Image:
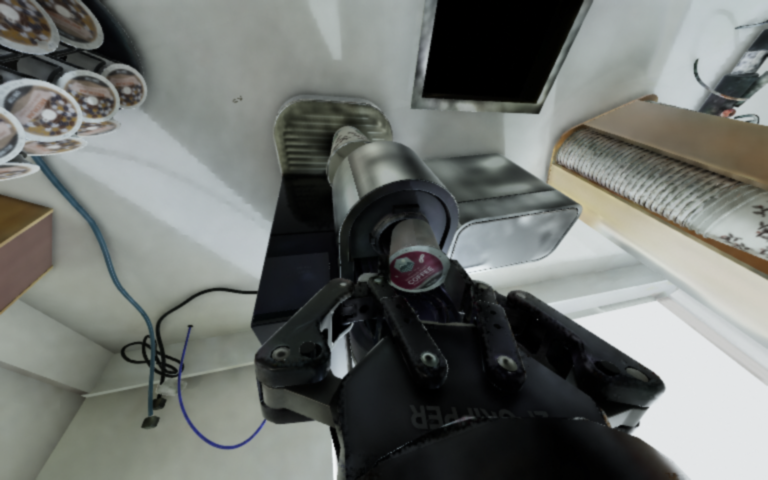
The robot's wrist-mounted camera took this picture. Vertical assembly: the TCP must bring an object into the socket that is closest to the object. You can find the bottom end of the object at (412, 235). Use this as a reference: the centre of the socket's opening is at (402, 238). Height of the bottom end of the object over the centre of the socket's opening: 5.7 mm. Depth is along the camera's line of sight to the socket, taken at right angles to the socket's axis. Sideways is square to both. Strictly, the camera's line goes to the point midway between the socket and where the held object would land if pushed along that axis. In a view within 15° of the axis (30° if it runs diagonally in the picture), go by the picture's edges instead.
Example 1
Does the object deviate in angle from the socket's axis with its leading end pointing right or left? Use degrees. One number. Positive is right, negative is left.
11
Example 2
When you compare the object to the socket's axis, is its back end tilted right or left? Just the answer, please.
left
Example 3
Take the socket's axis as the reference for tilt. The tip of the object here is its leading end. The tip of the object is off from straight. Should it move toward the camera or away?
toward
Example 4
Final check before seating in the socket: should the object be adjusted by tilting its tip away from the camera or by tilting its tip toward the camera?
It should be adjusted by tilting its tip 10° toward the camera.
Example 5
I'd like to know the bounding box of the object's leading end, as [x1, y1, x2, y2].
[391, 218, 432, 251]
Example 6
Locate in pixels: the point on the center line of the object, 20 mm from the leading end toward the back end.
(414, 249)
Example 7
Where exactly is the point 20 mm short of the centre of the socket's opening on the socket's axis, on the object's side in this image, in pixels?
(408, 253)
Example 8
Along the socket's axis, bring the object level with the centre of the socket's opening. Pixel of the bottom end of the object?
(410, 231)
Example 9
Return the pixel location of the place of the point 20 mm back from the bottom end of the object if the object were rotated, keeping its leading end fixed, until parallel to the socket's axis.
(419, 250)
